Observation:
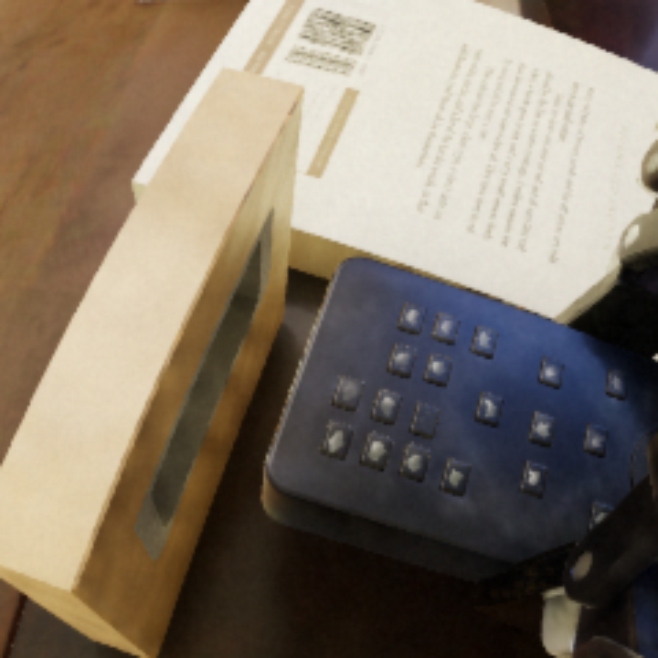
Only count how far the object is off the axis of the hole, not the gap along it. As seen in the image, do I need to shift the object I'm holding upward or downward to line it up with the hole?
downward

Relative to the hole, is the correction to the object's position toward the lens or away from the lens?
Toward the lens
